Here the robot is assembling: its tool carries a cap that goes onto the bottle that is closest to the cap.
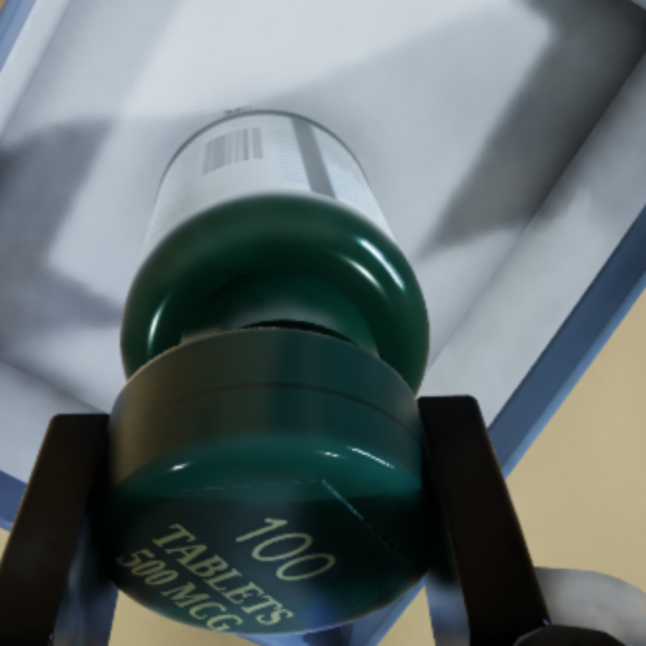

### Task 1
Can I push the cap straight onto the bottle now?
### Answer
No. Tilt the cap's back end 23.0° toward the viewer, pivoting on its leading end. Move the cap 2 mm to the right and 4 mm away from the viewer. Then push it straight on.
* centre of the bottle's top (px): [281, 424]
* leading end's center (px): [264, 431]
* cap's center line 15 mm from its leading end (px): [267, 536]
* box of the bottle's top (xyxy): [169, 319, 395, 520]
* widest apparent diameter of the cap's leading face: 311 px
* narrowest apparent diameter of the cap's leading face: 195 px
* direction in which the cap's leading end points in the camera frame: [-0.01, -0.64, 0.76]
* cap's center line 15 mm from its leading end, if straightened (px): [268, 497]
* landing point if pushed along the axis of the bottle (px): [263, 399]
